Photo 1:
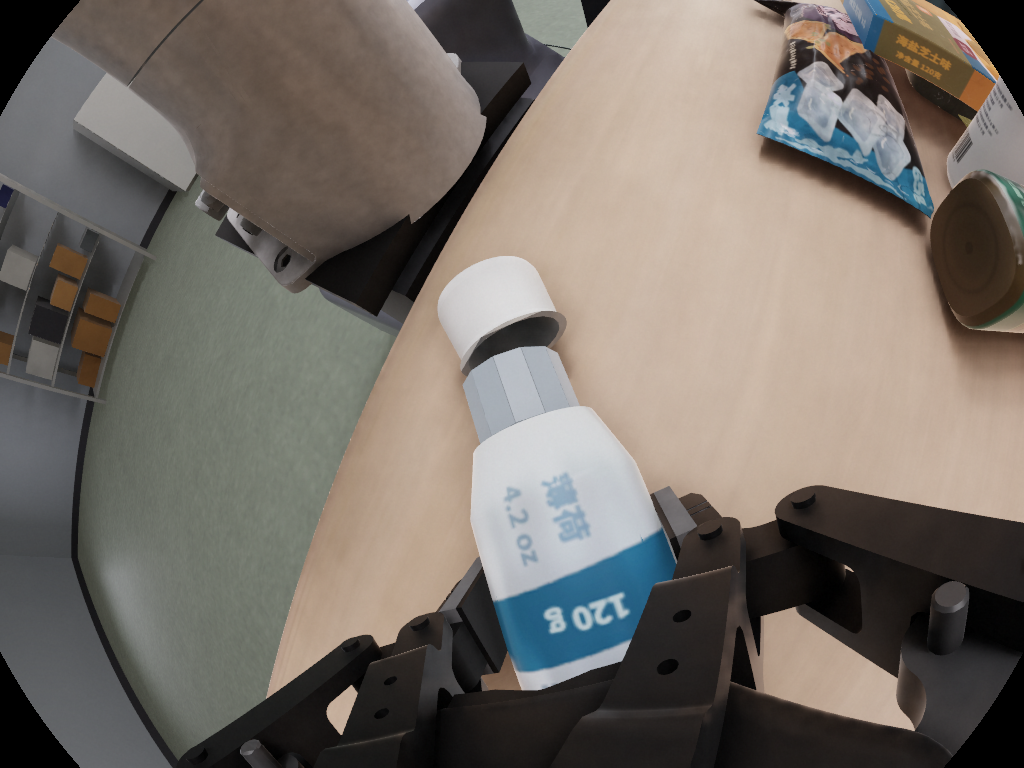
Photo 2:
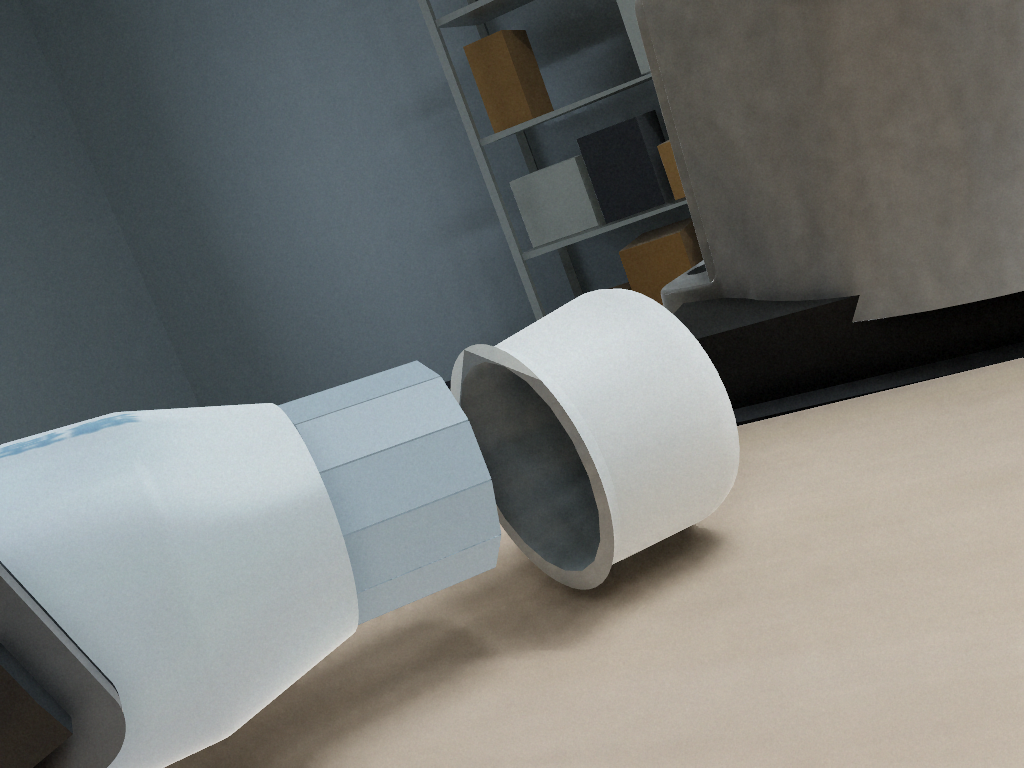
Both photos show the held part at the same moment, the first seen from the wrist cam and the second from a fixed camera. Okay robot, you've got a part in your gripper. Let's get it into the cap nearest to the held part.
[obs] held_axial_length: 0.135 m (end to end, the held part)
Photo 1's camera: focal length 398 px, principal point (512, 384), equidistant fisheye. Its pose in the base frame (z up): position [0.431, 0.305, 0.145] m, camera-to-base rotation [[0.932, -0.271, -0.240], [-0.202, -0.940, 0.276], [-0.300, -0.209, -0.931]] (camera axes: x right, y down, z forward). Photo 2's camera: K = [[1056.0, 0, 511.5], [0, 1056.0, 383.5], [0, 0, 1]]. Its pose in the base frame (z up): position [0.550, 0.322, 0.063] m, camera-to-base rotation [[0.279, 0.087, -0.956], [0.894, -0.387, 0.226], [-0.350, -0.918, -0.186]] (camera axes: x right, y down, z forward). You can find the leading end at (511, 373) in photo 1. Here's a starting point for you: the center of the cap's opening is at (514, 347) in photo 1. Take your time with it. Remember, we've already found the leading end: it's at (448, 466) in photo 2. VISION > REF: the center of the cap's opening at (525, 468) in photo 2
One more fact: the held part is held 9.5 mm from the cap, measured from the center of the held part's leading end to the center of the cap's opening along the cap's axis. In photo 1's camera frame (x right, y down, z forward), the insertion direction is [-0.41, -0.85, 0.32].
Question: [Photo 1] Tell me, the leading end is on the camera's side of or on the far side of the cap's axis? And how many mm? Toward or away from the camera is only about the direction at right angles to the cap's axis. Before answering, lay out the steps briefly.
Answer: Photo 1: leading end at (511, 373), cap at (514, 347)
Photo 2: leading end at (448, 466), cap at (525, 468)
Let g be the gap along the axis, d the offset away from photo 1's camera, and s the offset to the right in photo 1
s ≈ -4.9 mm
In photo 1 it looks 7.2 mm out along the axis: 0.92 g + 0.4 d + 0.01 s = 7.2
In photo 2 it looks -5.5 mm across the axis (down is positive): 0.9 d + 0.43 s = -5.5
Solving: g = 9.5 mm, d = -3.8 mm
Answer: camera's side, 3.8 mm
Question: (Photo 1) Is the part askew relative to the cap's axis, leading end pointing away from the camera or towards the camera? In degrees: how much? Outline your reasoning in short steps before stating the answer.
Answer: If it were straight, the part would be seen about 70° from end-on
It's seen about 65° from end-on
Its tail end leans 70 - 65 = 5° towards the camera, so its leading end points away from the camera
Answer: away, 5°
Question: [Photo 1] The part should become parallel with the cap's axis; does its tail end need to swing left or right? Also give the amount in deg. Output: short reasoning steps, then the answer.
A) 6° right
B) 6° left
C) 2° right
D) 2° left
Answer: Leading end at (511, 373)
50 mm back along its center line: (565, 523)
If it were straight, that would be at (581, 516)
The difference has a component of 16.8 px left
At about 3.44 px/mm, that's 16.8 / 3.44 = 4.9 mm
Its tail end leans asin(4.9 / 50) = 6° that way, so its leading end points right
Answer: A
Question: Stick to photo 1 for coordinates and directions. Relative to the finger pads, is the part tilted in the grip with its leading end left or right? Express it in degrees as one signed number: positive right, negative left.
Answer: 0
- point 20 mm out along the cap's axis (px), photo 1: (540, 397)
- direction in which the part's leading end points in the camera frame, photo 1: [-0.31, -0.86, 0.41]
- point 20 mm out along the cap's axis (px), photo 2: (411, 530)
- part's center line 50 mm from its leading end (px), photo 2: (99, 593)
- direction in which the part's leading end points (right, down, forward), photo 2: [0.87, -0.29, 0.39]
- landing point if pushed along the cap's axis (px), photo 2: (501, 439)
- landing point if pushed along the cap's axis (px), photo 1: (499, 349)
